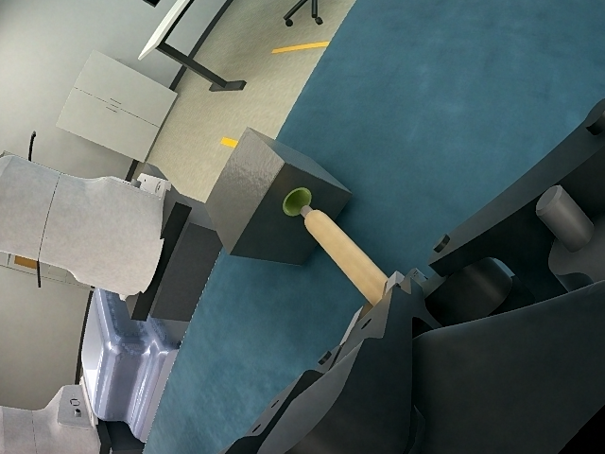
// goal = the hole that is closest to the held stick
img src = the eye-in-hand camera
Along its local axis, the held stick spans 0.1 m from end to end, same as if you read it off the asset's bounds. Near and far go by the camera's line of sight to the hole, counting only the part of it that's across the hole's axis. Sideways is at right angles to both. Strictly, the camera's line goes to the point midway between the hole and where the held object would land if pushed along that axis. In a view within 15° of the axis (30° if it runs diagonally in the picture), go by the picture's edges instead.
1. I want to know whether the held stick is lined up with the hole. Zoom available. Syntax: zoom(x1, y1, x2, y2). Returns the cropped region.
zoom(240, 170, 350, 280)
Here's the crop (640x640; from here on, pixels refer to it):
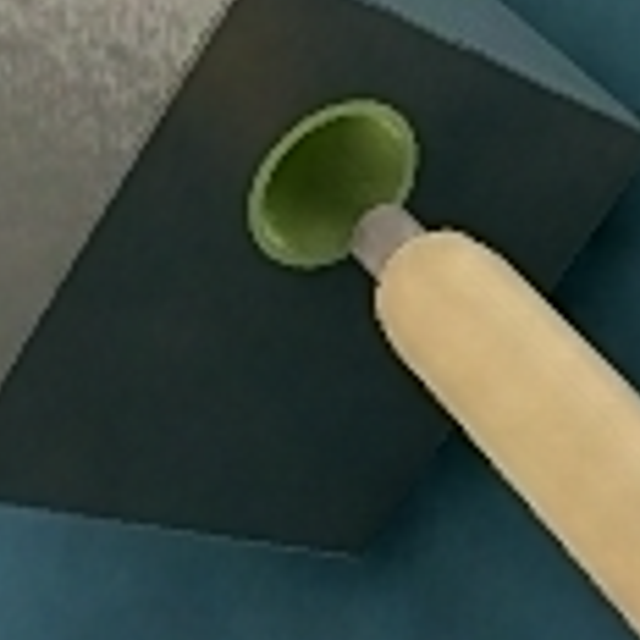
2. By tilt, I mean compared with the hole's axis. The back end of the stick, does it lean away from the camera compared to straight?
Yes
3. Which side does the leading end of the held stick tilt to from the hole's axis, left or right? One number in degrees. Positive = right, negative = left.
-0.7
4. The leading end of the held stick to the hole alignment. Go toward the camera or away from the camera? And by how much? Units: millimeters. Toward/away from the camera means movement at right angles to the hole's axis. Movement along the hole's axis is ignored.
toward, 2 mm
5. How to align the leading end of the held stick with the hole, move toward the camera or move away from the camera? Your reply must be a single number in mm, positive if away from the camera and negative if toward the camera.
-2
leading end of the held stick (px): [373, 225]
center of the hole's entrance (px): [335, 186]
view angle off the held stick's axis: 51.6 degrees
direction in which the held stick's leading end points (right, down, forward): [-0.53, -0.61, 0.59]
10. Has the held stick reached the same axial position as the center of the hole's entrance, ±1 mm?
no
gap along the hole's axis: 5 mm
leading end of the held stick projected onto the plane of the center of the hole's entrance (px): [349, 198]
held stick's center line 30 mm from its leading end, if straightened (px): [557, 429]
